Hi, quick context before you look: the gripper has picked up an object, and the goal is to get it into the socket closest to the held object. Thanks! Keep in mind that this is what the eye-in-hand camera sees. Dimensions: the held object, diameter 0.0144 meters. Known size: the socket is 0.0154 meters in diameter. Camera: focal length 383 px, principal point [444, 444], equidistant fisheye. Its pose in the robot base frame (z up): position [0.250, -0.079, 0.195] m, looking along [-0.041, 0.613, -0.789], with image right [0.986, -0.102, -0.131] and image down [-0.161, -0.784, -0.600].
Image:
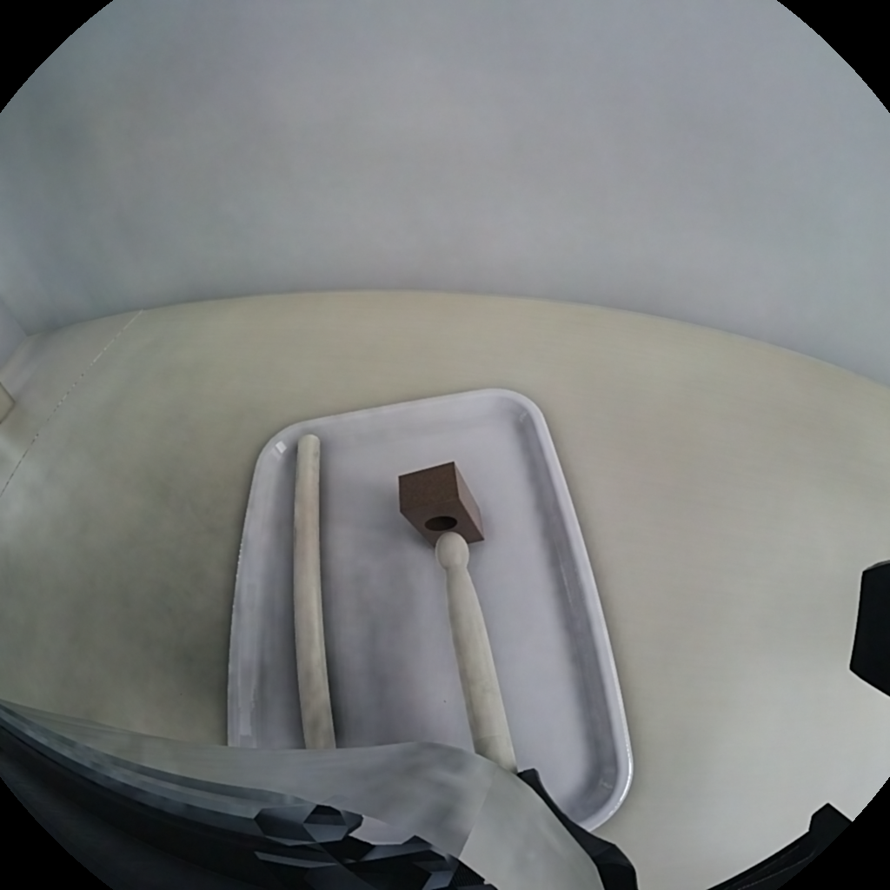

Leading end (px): [448, 533]
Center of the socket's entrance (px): [441, 523]
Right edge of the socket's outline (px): [457, 522]
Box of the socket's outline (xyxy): [424, 516, 457, 531]
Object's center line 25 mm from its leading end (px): [458, 584]
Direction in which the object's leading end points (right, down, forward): [-0.17, -0.76, 0.62]
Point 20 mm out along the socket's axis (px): [445, 563]
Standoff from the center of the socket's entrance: 6.6 mm
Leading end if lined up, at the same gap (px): [442, 536]
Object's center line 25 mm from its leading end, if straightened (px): [454, 585]
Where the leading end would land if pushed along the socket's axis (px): [446, 520]

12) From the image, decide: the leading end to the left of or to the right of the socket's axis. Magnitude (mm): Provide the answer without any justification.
Right, 2.8 mm

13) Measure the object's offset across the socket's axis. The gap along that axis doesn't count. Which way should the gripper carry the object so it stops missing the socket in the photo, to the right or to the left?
It should carry it to the left.

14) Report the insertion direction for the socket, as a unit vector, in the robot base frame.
[0.00, 1.00, 0.00]

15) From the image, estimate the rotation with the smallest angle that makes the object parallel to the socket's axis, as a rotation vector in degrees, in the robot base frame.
[0, 0, -4]

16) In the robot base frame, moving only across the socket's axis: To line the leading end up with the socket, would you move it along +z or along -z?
-z

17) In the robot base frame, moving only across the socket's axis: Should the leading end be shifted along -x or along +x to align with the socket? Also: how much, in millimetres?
-x, 3.0 mm

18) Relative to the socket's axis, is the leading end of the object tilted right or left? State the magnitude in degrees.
Left, 4°

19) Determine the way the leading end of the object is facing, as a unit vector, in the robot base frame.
[-0.07, 1.00, -0.01]

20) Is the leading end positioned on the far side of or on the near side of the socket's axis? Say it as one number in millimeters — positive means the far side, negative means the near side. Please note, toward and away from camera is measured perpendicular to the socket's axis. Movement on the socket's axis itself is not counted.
-3.3

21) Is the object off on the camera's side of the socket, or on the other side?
the camera's side

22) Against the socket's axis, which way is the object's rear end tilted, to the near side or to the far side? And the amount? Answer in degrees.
Near side, 1°
